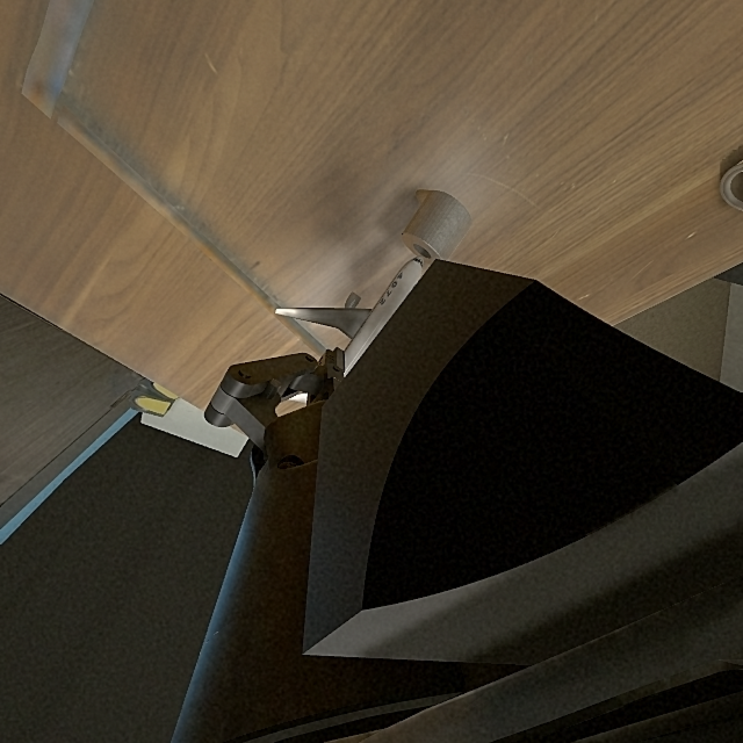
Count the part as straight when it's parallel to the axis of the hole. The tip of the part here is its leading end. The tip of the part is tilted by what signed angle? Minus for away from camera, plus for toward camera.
-2°
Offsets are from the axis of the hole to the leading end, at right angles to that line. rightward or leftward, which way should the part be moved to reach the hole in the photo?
leftward
